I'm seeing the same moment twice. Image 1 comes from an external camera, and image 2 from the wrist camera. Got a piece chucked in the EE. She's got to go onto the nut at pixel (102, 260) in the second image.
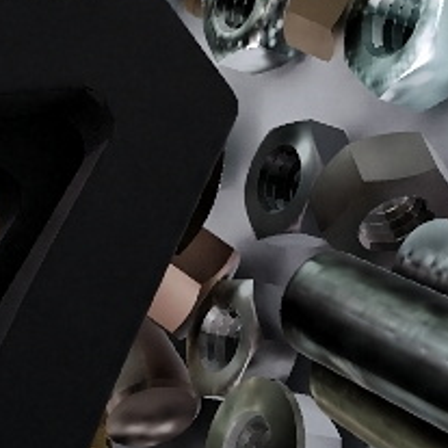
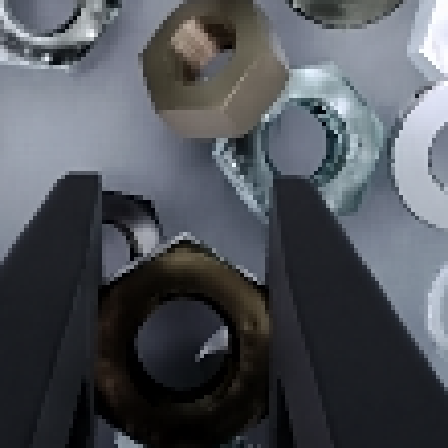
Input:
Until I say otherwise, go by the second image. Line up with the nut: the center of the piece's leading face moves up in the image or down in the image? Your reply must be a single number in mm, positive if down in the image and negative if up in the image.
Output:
-5
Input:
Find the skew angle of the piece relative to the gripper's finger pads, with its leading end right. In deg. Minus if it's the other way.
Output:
-1
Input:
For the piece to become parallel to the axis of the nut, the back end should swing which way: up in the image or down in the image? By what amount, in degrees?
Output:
up, 1°
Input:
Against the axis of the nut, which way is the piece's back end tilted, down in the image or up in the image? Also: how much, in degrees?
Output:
down, 1°
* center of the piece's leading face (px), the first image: (188, 172)
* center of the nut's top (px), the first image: (279, 178)
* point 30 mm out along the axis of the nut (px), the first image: (33, 107)
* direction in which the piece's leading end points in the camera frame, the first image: [0.81, 0.22, 0.54]
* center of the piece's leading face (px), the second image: (182, 338)
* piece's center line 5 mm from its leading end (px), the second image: (183, 347)
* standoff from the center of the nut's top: 16 mm
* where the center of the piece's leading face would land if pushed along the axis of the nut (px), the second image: (159, 316)
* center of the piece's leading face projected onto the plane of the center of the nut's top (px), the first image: (313, 207)
